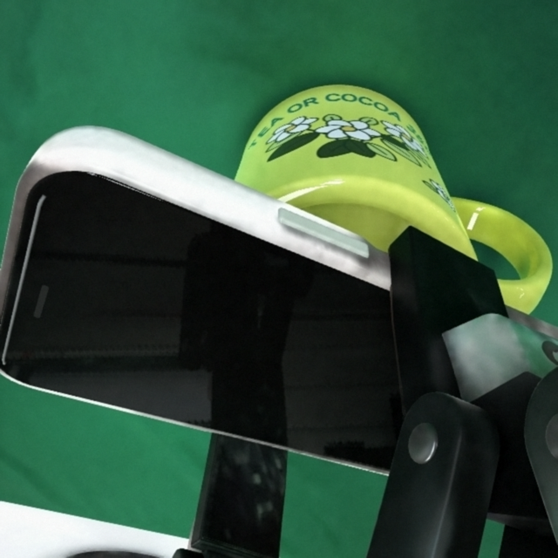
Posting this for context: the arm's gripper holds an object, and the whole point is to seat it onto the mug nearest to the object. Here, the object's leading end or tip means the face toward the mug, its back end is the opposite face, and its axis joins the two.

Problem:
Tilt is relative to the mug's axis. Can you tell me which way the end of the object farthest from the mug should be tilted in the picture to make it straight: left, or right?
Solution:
Left
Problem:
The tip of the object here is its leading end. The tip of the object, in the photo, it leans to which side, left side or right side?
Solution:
left
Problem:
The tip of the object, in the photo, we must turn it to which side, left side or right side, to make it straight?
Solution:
right
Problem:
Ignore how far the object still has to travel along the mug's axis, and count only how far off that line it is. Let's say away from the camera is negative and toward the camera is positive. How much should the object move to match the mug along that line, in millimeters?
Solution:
-12.0 mm
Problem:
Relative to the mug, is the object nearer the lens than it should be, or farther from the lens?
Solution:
Nearer
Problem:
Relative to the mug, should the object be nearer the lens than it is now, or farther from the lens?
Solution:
Farther
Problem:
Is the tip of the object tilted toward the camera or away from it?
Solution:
toward
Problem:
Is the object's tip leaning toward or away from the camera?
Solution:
It's leaning toward the camera.
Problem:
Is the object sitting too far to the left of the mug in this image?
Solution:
Yes
